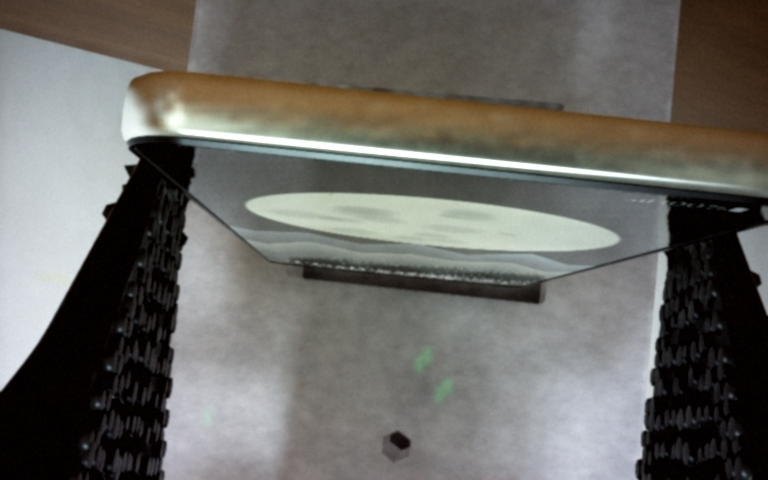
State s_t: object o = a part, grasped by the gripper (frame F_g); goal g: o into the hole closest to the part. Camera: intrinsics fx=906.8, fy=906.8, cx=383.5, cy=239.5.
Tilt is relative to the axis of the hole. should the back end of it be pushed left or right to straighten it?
left
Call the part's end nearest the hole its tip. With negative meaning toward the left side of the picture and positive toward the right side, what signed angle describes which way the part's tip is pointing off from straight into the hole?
-8°
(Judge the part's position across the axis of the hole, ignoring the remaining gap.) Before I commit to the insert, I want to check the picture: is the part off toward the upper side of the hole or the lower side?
It's off toward the upper side in the picture.
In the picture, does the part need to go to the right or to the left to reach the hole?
It needs to go to the right.
